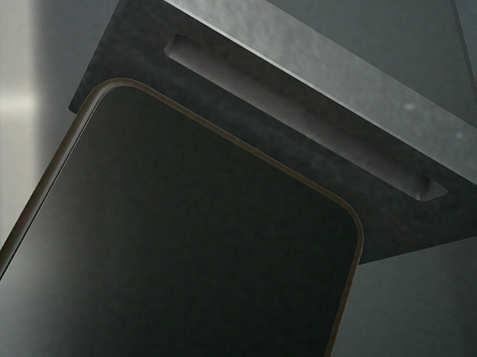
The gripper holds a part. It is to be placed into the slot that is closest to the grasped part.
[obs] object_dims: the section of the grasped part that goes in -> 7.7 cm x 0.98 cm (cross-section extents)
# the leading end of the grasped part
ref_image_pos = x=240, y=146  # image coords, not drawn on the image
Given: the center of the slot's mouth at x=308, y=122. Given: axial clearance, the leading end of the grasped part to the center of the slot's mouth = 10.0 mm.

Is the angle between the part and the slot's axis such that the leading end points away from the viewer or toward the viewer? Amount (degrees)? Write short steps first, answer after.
If it were straight, the part would be seen about 63° from end-on
It's seen about 63° from end-on
Its tail end leans 63 - 63 = 0°
So: 0°
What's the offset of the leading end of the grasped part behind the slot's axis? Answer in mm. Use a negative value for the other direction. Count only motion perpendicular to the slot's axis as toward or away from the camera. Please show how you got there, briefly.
Leading end at x=240, y=146, slot at x=308, y=122
Gap along the axis ≈ 10.0 mm
Pushed straight in, it lands at x=253, y=114
Its miss has a component of 11.0 px away from the viewer
Scale that way ≈ 2.05 px/mm
Offset = 11.0 / 2.05 = 5.4 mm
So: 5.4
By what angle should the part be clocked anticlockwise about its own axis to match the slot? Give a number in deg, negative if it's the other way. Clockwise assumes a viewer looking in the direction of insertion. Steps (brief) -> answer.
Across its leading end, its midline runs from x=123, y=78 to x=349, y=209
Matched to the slot, that would run from x=122, y=79 to x=350, y=209
So it's rolled about 1° clockwise
So: 1
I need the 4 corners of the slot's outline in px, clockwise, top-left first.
x=176, y=30, x=452, y=192, x=421, y=202, x=161, y=52
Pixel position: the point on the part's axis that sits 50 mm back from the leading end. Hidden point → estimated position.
x=160, y=337
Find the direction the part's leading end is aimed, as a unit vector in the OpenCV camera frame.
[0.38, -0.82, 0.42]
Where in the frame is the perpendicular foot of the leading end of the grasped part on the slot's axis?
x=295, y=156
